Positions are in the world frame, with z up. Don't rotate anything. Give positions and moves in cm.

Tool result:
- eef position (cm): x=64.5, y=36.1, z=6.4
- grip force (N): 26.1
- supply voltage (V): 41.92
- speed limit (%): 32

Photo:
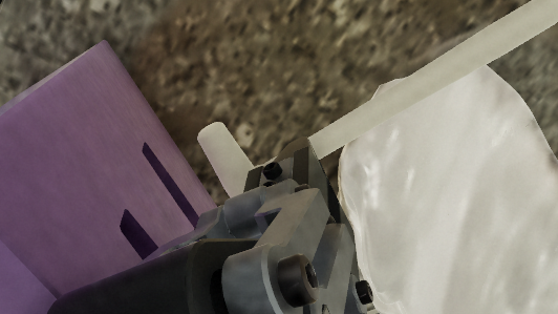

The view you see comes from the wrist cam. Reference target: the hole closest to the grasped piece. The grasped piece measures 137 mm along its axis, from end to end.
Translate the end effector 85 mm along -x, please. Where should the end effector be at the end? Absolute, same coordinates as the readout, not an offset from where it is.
x=56.0, y=36.1, z=6.4
